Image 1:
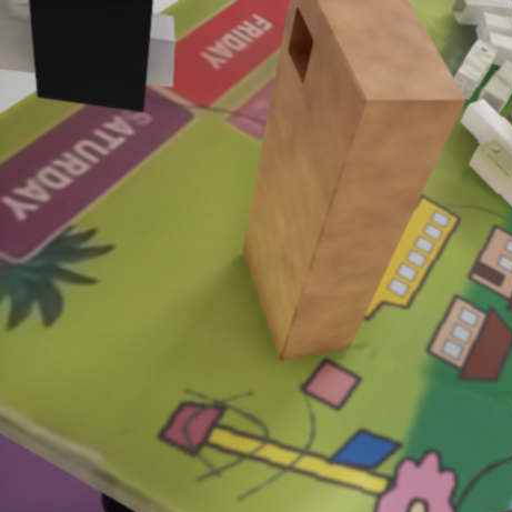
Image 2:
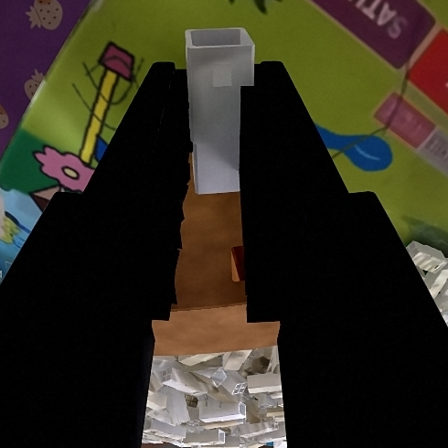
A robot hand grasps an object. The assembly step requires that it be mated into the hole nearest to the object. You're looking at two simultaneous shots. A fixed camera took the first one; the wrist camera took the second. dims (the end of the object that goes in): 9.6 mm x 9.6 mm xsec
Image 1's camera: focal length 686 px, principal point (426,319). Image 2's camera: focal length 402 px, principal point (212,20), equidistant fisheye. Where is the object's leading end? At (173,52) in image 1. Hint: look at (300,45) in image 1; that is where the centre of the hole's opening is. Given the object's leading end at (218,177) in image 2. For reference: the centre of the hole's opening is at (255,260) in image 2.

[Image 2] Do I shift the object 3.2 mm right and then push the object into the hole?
Not yet. Swing the object's rear end 11° left, pivoting on its leading end. Twist it 6° clockwise, as seen from its rear end. Then make that move, and slide it straight in.
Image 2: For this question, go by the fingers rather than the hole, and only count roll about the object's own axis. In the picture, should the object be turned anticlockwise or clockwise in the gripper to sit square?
clockwise
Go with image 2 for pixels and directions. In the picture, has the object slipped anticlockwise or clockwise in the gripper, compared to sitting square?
anticlockwise
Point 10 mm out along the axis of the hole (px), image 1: (248,44)
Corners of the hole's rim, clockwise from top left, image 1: (297,5), (313,40), (303,85), (287,50)
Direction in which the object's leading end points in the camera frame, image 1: [0.92, 0.00, 0.39]
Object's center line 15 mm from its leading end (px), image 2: (218,102)
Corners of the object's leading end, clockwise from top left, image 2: (192,164), (239,161), (247,190), (195,194)
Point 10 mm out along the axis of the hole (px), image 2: (248,228)
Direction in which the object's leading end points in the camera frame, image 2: [0.01, 0.97, 0.25]
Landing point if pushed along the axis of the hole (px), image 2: (241,263)
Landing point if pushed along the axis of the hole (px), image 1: (305,55)
